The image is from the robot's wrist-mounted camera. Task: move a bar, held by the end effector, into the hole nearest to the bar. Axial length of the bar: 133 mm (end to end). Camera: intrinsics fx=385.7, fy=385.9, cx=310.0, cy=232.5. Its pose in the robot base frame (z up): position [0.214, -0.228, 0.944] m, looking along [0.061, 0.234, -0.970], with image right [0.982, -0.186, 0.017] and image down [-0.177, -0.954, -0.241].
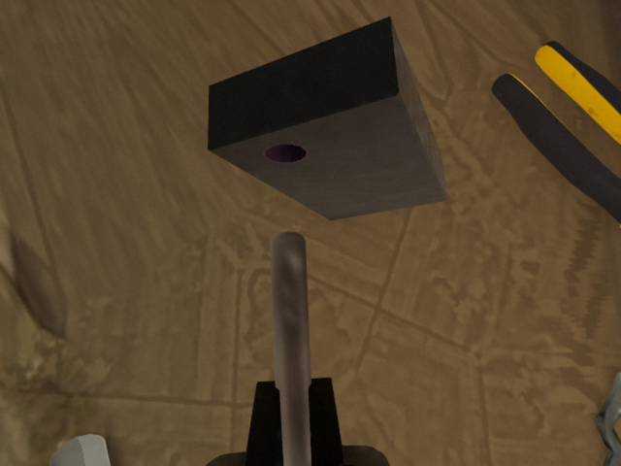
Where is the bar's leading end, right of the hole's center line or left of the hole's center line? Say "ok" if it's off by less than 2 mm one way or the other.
ok

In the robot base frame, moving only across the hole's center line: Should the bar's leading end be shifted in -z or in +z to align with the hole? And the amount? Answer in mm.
+z, 2 mm

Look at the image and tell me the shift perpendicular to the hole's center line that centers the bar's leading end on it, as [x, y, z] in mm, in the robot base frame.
[0.6, -0.1, 2.4]

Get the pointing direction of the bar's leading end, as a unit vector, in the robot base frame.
[0.13, 0.97, 0.21]

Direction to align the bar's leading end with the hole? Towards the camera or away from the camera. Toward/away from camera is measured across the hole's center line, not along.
towards

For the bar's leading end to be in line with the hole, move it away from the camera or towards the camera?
towards

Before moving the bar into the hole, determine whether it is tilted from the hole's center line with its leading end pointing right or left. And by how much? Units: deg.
left, 1°

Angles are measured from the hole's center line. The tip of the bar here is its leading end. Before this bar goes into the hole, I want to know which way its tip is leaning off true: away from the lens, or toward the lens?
Toward the lens

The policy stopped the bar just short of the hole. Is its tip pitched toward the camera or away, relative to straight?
Its tip is pitched toward the camera.

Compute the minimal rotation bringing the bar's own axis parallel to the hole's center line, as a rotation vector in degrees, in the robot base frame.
[-12, 2, -1]
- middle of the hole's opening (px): (286, 153)
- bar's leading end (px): (287, 231)
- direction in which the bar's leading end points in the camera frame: [-0.05, -1.00, 0.03]
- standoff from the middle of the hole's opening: 27 mm
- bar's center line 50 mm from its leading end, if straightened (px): (292, 390)
